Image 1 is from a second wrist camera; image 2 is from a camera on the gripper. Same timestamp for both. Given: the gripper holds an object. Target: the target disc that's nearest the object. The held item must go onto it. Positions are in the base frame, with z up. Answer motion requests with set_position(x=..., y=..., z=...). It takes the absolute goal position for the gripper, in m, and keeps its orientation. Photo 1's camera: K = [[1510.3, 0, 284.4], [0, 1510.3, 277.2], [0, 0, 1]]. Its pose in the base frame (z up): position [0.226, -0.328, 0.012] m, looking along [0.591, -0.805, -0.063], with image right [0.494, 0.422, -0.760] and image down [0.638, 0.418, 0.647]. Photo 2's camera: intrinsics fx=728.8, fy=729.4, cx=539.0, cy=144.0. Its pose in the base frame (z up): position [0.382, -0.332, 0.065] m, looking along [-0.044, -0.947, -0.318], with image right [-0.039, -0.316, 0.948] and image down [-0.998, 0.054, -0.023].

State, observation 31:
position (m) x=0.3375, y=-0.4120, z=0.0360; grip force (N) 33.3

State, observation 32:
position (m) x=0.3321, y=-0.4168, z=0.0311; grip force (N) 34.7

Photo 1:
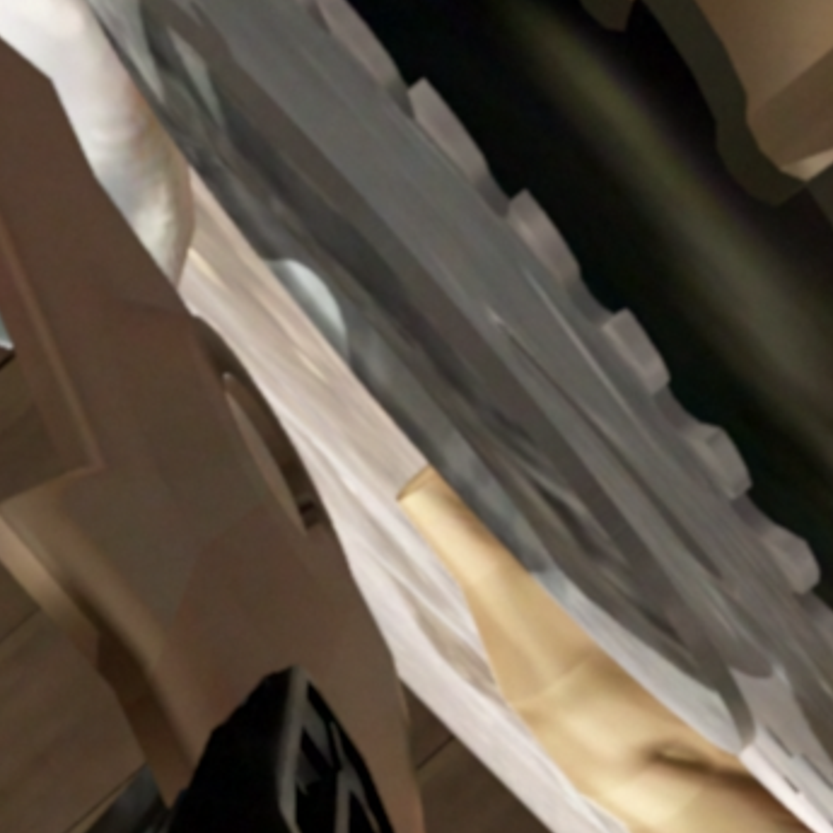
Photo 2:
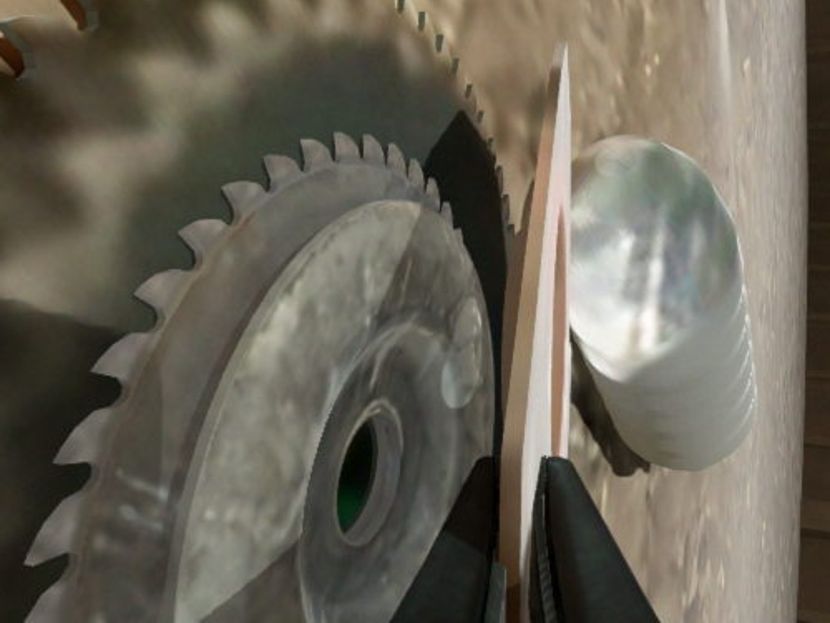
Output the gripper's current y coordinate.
-0.4168
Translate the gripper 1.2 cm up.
set_position(x=0.3321, y=-0.4168, z=0.0431)
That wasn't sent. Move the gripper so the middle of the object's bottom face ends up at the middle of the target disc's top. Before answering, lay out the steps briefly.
Now at x=0.3321, y=-0.4168, z=0.0311
Move by x=-0.0155, y=0.0234, z=-0.0129
x: 0.3321 - 0.0155 = 0.3166
y: -0.4168 + 0.0234 = -0.3934
z: 0.0311 - 0.0129 = 0.0182
=> set_position(x=0.3166, y=-0.3934, z=0.0182)
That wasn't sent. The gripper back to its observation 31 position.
set_position(x=0.3375, y=-0.4120, z=0.0360)
